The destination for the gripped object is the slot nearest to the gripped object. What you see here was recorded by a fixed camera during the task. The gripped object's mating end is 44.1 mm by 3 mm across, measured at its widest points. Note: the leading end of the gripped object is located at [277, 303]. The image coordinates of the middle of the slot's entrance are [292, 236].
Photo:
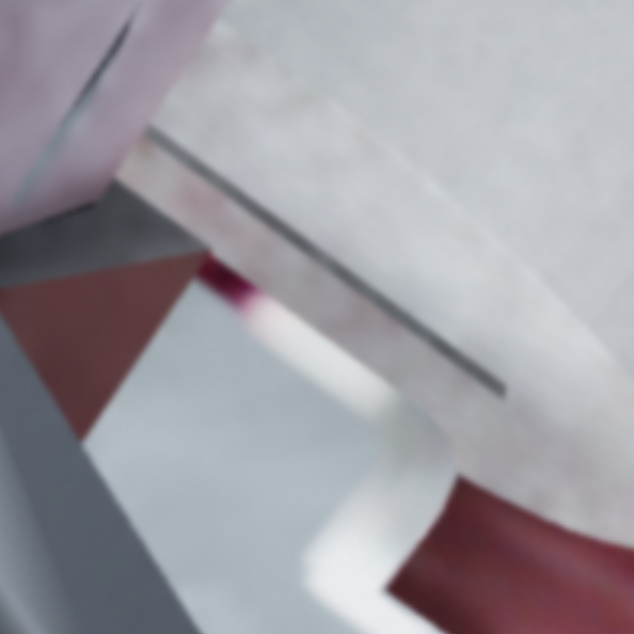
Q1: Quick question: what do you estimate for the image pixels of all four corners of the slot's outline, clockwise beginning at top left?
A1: [82, 73], [507, 386], [504, 400], [83, 91]
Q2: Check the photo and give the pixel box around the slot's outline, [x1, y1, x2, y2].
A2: [82, 73, 507, 400]
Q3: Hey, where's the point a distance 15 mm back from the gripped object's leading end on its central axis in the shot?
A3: [173, 441]
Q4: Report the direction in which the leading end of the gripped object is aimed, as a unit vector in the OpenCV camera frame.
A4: [0.60, -0.79, 0.12]
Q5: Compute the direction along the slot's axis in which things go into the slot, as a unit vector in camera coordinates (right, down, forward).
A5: [0.61, -0.76, 0.22]
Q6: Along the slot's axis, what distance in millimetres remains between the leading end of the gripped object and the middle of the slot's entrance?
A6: 5.3 mm
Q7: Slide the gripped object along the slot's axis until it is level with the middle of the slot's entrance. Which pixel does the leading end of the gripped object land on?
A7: [315, 256]
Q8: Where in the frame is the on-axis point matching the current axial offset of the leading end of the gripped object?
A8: [255, 283]
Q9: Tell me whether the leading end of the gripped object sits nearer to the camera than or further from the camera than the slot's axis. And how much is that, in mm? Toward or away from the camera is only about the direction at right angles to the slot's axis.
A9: Further, 0.6 mm
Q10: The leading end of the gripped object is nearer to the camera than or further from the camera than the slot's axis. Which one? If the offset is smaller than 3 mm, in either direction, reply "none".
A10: none
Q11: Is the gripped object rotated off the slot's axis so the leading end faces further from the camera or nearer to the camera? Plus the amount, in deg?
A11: Nearer, 6°
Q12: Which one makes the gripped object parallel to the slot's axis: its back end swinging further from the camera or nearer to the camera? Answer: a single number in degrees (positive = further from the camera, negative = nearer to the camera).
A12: -6
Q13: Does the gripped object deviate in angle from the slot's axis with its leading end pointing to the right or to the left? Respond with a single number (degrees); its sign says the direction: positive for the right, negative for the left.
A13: -1
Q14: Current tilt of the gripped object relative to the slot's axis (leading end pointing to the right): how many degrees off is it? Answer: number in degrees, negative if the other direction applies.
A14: -1
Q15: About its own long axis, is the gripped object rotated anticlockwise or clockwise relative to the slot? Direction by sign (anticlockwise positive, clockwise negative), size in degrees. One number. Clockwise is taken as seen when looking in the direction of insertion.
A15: 2
